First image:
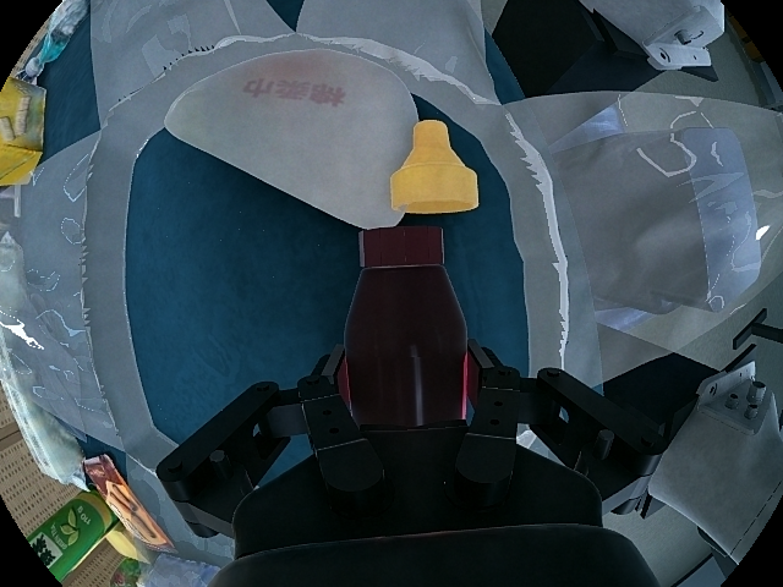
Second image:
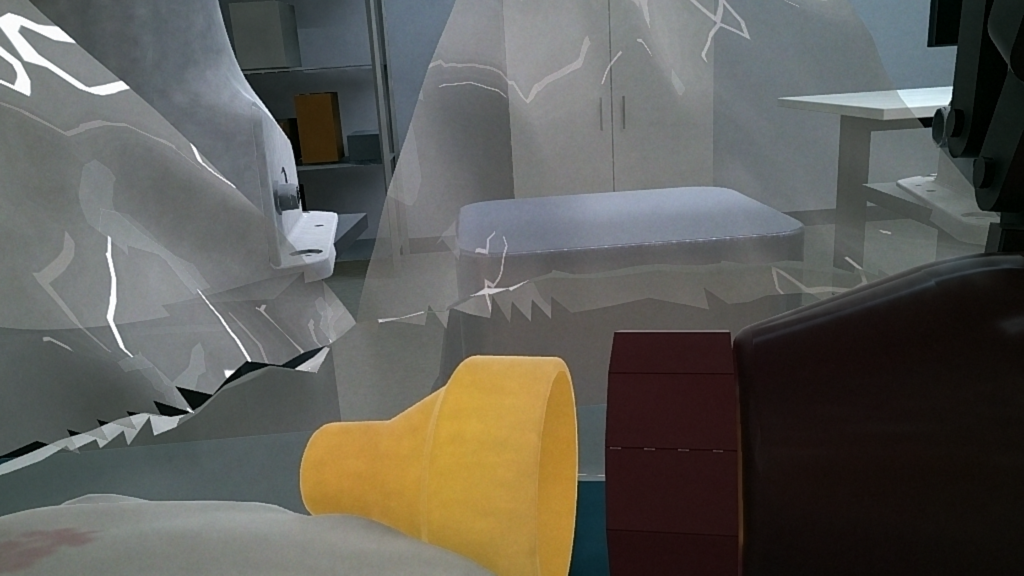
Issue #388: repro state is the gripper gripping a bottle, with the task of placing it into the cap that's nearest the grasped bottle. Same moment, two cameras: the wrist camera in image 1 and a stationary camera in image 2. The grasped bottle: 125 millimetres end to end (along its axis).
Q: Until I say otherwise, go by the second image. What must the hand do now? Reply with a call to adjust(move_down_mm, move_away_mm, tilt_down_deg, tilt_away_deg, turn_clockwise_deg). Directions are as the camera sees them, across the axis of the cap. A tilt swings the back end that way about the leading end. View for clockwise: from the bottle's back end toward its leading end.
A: adjust(4.1, 22.6, 1, 0, 0)
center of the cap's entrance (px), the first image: [435, 207]
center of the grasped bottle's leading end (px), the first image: [400, 230]
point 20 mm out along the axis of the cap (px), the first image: [436, 247]
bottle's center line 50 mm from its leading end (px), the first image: [405, 341]
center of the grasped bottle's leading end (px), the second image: [618, 459]
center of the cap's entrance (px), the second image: [559, 484]
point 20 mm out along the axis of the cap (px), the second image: [679, 491]
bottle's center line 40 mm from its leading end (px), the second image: [930, 470]
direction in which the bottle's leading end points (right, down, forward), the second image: [-0.97, 0.01, 0.23]
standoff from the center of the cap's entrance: 12 mm
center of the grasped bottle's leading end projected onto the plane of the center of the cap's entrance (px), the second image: [534, 455]
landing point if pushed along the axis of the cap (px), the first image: [399, 203]
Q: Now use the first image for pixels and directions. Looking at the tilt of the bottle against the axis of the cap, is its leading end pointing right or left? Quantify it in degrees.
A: left, 1°
